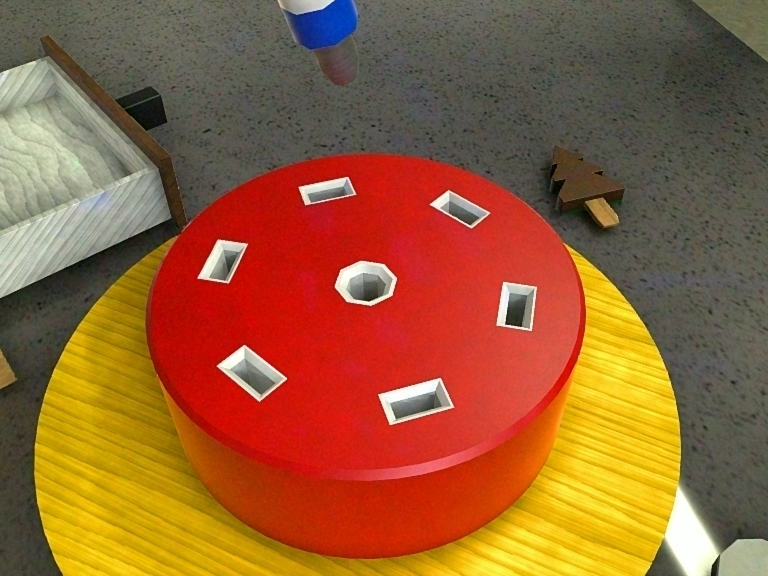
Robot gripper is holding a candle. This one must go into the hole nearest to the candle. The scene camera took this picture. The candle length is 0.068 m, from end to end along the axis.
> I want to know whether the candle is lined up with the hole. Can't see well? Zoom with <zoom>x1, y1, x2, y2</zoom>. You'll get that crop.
<zoom>100, 0, 510, 410</zoom>
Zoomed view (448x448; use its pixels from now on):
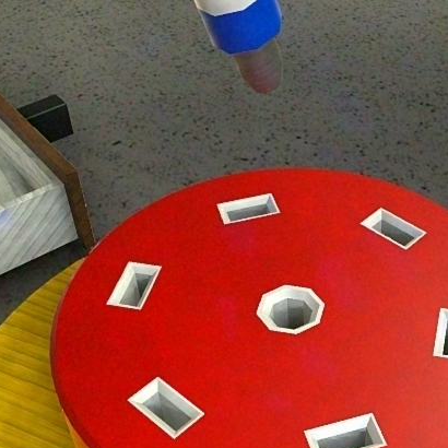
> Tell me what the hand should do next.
Tilt the candle's back end 15° right and 5° to the far side, pivoting on its leading end. Move the candle 2.6 mm right and 7.9 mm to the near side. Then guide it straight in.
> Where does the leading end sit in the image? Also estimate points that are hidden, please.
(268, 84)
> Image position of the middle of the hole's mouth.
(290, 308)
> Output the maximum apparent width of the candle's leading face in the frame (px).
36 px
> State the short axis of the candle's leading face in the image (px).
21 px
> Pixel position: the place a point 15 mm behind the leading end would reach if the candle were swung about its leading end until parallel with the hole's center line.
(264, 5)
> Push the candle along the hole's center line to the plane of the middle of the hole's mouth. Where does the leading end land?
(277, 283)
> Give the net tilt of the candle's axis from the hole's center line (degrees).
16°
